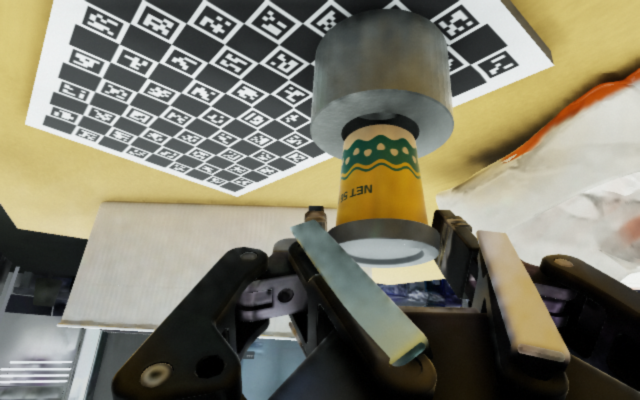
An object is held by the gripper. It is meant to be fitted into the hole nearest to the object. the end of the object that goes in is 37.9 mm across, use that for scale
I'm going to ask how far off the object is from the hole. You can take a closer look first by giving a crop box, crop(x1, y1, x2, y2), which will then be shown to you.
crop(280, 80, 480, 280)
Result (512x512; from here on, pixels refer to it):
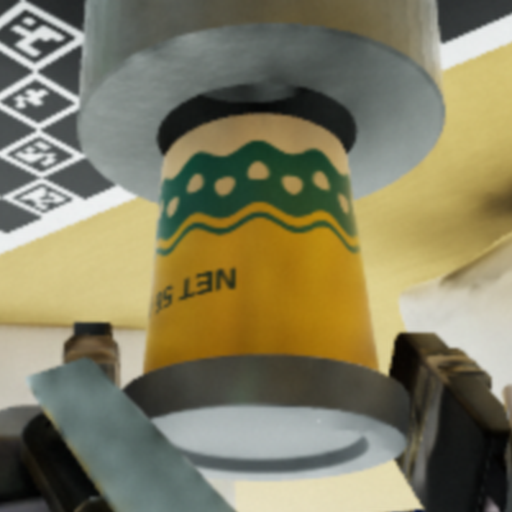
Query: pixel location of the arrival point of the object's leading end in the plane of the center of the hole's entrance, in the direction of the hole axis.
[253, 138]
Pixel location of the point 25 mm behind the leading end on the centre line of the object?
[256, 281]
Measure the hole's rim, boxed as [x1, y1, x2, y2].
[157, 83, 357, 186]
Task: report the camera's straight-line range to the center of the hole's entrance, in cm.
18.8 cm
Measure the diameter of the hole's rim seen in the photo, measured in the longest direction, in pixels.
200
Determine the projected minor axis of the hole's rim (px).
102
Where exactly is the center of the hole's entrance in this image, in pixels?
[255, 139]
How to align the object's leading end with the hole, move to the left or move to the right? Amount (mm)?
0 mm
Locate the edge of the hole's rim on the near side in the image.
[255, 83]
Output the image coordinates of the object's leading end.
[253, 165]
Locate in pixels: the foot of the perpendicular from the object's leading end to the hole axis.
[255, 166]
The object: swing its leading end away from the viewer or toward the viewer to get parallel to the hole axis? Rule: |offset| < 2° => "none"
Toward
